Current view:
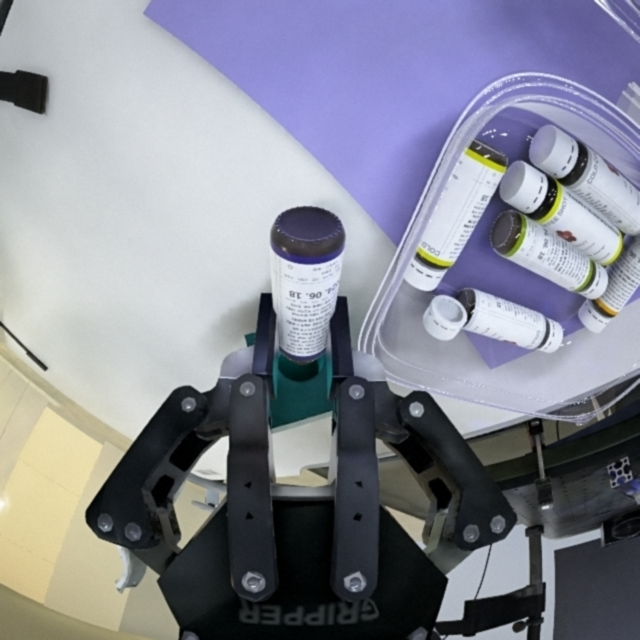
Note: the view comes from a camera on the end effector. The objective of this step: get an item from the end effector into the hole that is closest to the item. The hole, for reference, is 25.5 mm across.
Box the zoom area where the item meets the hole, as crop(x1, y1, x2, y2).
crop(140, 190, 390, 440)
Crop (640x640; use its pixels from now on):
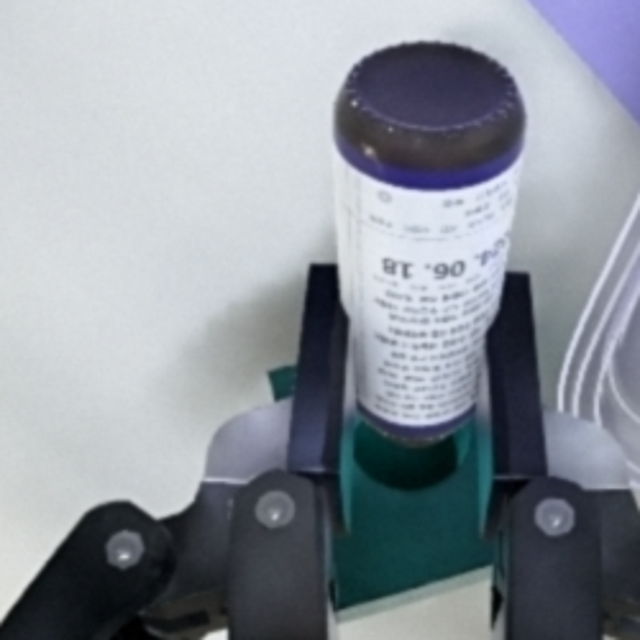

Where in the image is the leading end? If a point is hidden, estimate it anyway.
(414, 410)

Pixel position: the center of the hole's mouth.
(408, 429)

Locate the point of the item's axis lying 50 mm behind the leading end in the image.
(424, 205)

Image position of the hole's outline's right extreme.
(469, 442)

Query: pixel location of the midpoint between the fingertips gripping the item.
(419, 303)

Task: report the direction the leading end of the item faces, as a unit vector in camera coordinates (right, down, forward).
[-0.07, 0.63, 0.77]

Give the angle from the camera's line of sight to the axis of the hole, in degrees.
17°

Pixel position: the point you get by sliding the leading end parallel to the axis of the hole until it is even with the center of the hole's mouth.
(408, 439)

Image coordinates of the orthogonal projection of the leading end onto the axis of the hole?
(414, 400)

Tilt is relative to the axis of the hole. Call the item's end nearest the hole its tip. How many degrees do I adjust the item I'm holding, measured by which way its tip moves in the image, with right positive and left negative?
-5°

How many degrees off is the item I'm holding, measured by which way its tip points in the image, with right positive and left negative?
5°

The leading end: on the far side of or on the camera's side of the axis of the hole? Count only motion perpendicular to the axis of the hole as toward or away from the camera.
Camera's side

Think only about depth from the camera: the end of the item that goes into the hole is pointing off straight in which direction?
Toward the camera

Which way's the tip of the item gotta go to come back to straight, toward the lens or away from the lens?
Away

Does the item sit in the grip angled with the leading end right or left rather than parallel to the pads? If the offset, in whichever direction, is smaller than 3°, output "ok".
ok

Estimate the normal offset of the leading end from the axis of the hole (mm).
2.0 mm
